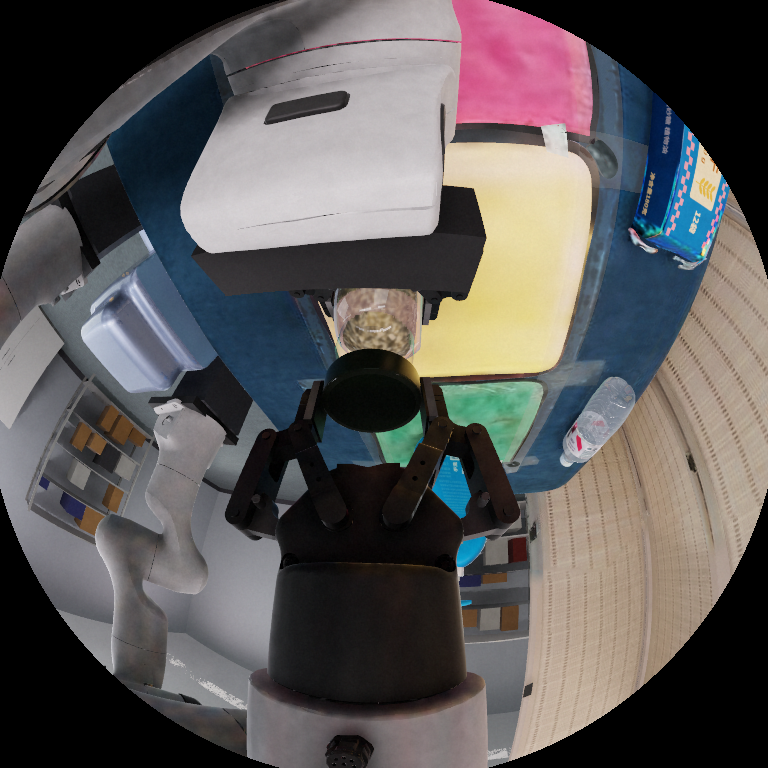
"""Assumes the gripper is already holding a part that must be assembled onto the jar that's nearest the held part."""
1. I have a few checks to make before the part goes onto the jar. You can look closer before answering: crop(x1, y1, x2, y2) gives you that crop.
crop(300, 310, 440, 450)
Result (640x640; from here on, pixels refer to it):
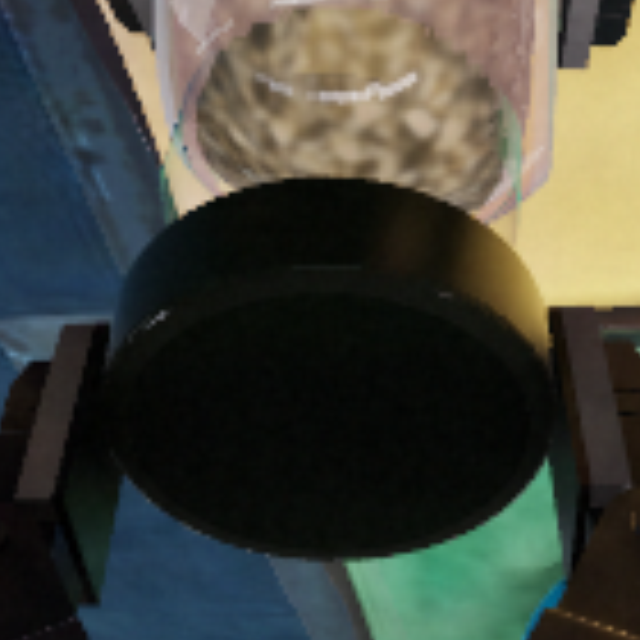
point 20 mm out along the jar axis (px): (329, 255)
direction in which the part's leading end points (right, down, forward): [-0.01, -0.72, 0.69]
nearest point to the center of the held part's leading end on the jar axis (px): (314, 342)
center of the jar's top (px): (344, 171)
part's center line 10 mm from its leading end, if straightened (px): (322, 396)
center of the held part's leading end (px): (330, 343)
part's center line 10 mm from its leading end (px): (329, 393)
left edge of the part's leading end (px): (114, 322)
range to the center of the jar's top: 21.4 cm
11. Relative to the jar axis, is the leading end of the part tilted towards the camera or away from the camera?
away
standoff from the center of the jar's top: 38.3 mm
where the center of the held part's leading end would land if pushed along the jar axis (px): (358, 171)
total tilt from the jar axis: 6.9°
